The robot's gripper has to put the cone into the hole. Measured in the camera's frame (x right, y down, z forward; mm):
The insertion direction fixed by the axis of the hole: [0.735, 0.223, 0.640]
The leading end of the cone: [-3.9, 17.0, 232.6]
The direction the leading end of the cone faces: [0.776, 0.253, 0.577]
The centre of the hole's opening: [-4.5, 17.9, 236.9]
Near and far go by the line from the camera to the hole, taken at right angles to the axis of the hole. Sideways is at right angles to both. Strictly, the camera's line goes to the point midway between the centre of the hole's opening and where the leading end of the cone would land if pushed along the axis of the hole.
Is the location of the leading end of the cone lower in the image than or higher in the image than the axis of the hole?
higher
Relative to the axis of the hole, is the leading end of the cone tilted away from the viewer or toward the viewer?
toward
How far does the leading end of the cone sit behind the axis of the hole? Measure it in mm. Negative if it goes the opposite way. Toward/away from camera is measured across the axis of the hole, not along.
-4
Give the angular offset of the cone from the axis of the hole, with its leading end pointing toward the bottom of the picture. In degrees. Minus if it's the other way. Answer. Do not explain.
1
